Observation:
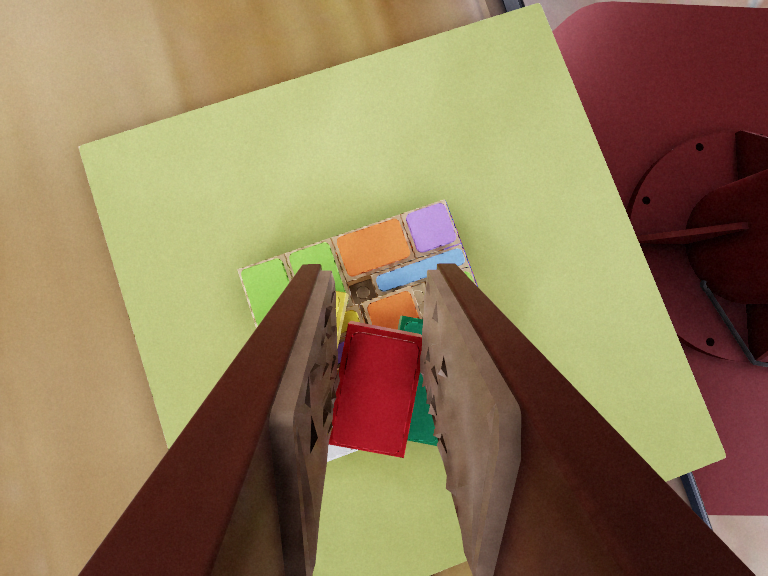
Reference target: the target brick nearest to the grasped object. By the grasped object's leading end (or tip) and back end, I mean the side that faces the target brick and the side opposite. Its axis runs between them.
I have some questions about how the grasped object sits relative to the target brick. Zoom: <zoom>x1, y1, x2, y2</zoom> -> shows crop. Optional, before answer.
<zoom>160, 266, 470, 576</zoom>
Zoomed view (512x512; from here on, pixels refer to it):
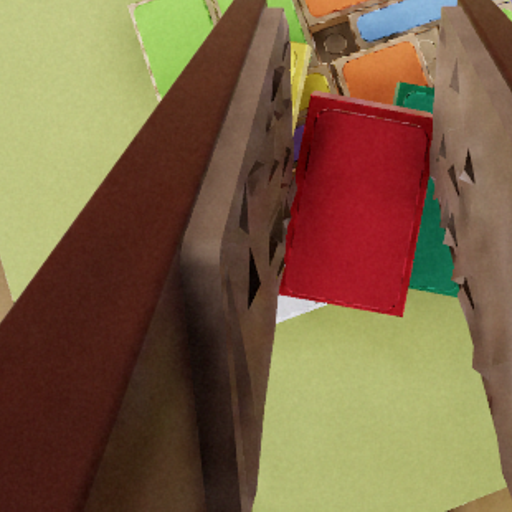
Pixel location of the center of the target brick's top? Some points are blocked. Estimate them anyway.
(431, 190)
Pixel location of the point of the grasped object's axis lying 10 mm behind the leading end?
(356, 206)
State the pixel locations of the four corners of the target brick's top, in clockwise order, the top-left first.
(406, 88), (491, 105), (458, 294), (370, 278)
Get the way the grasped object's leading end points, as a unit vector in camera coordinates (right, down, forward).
[-0.04, 0.03, 1.00]
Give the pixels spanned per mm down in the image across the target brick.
6.5
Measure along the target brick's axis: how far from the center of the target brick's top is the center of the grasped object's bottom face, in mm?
Can't tell exactly from nearly end-on: about 5 to 16 mm. A look from the side would settle it.
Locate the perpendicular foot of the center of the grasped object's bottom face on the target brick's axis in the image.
(444, 207)
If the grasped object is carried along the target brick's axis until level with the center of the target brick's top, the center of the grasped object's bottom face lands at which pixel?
(355, 174)
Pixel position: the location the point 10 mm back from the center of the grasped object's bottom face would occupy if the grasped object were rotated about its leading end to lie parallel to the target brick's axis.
(355, 202)
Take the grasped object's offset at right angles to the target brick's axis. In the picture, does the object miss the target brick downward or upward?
It misses upward in the picture.
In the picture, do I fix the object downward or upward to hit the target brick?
Fix it downward in the picture.
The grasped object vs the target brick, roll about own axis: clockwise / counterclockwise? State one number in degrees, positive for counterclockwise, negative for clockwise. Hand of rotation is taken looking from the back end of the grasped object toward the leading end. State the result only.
0.0
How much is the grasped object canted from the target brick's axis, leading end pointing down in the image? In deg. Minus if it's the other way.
-3.0
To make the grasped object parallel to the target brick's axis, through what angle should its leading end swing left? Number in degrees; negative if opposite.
-0.6
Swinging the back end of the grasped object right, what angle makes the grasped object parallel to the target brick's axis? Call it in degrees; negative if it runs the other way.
-0.6
